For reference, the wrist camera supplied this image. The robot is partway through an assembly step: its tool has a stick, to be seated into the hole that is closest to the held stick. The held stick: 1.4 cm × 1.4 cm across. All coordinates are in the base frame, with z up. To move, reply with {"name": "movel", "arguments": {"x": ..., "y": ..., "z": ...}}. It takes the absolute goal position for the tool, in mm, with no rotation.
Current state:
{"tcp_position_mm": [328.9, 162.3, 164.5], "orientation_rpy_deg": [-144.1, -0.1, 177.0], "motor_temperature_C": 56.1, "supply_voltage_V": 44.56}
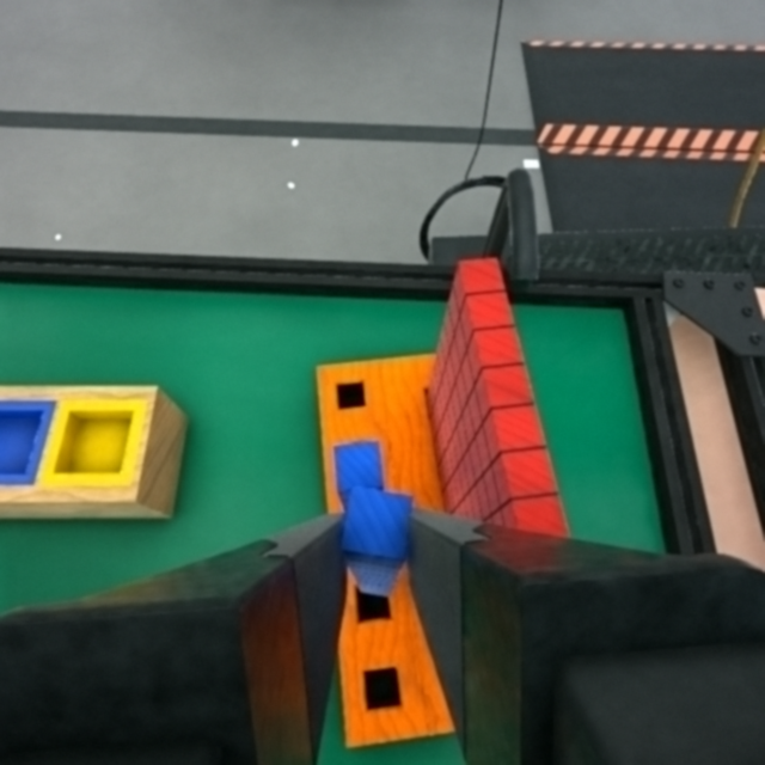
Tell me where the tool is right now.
[328.9, 162.3, 164.5]

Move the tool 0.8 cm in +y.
{"name": "movel", "arguments": {"x": 328.9, "y": 170.3, "z": 164.5}}
